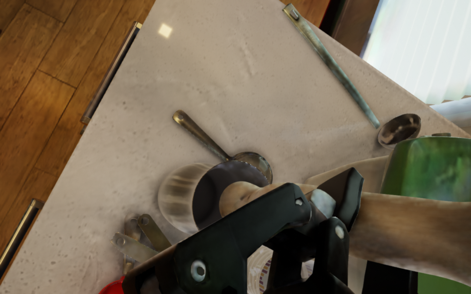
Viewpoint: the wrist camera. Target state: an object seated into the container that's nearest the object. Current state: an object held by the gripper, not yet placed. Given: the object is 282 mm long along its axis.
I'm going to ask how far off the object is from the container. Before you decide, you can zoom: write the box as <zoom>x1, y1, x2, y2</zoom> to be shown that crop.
<zoom>160, 134, 320, 294</zoom>
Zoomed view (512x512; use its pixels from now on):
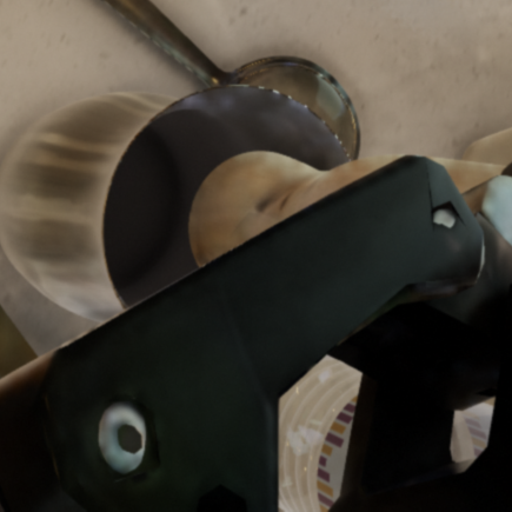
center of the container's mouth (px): (239, 225)
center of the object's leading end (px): (258, 225)
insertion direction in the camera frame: [-0.39, 0.08, 0.92]
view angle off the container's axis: 23 degrees
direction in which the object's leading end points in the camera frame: [-0.29, 0.09, 0.95]
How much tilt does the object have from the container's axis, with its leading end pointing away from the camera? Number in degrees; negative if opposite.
6
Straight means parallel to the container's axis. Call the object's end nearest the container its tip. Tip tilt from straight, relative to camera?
6° away from the camera.
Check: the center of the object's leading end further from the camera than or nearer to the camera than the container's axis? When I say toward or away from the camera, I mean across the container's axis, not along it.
further
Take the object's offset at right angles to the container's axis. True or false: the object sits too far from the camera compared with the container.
True
